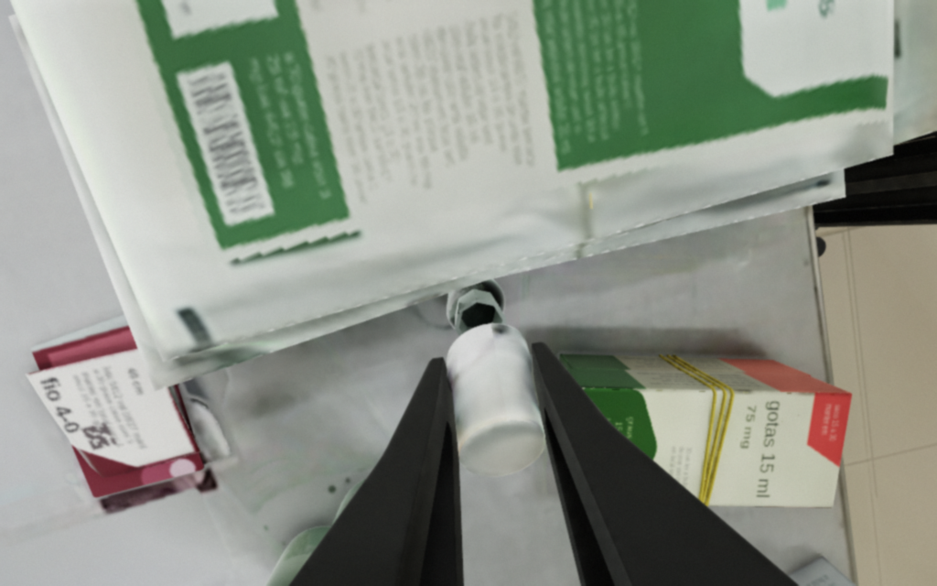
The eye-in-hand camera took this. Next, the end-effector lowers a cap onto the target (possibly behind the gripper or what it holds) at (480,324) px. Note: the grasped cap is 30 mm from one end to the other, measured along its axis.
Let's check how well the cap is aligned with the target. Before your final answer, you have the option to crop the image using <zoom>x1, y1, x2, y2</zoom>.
<zoom>400, 270, 640, 510</zoom>
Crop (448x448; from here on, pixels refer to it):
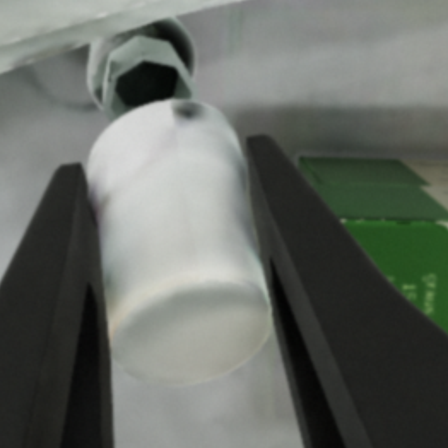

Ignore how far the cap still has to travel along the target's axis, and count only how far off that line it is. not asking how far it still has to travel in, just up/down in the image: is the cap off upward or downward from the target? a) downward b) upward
a

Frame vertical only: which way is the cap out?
Toward the bottom

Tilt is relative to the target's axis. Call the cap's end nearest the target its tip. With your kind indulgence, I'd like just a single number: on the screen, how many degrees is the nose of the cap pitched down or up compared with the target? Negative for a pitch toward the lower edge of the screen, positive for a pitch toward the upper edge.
+24°

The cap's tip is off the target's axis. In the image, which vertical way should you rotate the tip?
Down

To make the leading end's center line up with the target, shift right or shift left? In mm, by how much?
0 mm
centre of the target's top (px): (151, 100)
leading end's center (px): (161, 157)
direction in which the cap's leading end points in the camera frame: [-0.07, -0.53, 0.84]
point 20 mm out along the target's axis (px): (157, 129)
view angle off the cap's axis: 41°
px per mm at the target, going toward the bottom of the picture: 5.5
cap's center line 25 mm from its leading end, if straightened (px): (176, 225)
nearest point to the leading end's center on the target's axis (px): (160, 143)
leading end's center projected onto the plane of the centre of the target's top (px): (152, 112)
